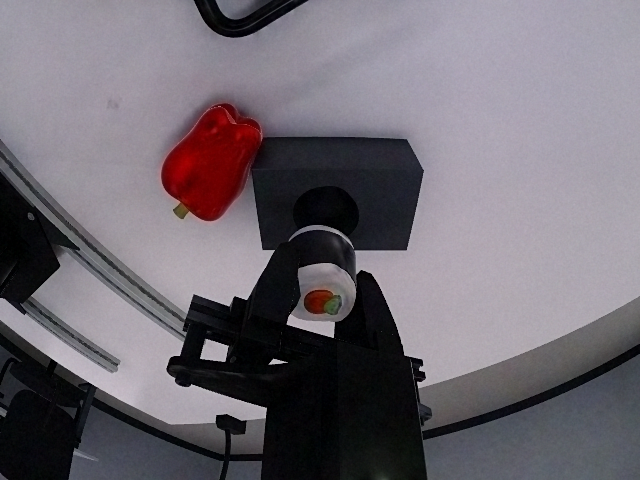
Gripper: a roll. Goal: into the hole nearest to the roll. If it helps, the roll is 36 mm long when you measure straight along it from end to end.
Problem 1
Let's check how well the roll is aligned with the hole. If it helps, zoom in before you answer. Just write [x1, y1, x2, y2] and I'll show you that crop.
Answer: [220, 150, 410, 340]
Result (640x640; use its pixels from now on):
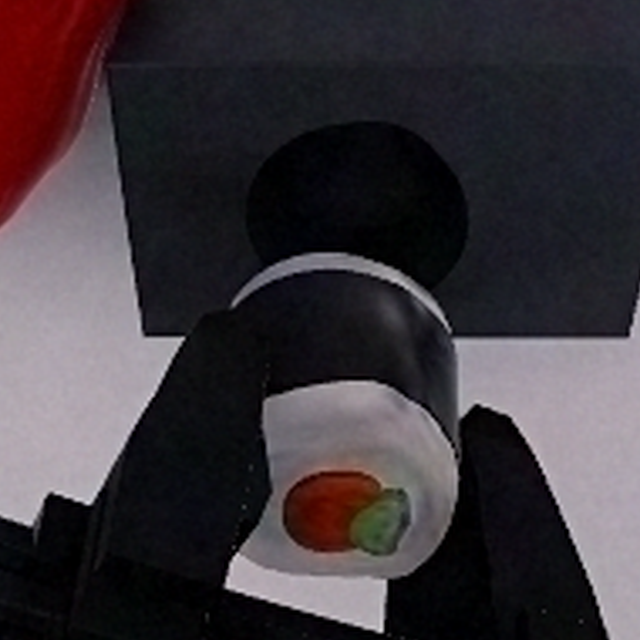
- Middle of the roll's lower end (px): (339, 338)
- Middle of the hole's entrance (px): (361, 220)
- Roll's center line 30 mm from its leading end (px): (337, 497)
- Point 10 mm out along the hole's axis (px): (362, 258)
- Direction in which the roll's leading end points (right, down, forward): [0.01, -0.65, 0.76]
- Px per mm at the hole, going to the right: 6.1
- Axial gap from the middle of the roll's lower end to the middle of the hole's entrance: 27 mm
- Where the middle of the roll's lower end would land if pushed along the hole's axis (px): (339, 227)

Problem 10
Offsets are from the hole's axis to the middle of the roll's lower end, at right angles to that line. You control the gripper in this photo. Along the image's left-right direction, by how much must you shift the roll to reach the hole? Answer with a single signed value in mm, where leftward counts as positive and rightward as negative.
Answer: -4 mm

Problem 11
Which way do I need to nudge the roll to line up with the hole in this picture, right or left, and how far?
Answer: Right, 4 mm

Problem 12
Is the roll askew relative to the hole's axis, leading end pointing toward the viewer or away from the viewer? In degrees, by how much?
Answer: 0°

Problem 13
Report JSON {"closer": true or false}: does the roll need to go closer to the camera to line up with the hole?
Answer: {"closer": true}

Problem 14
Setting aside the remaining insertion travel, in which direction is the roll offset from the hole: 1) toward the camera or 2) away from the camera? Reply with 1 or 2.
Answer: 2
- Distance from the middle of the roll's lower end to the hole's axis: 4 mm
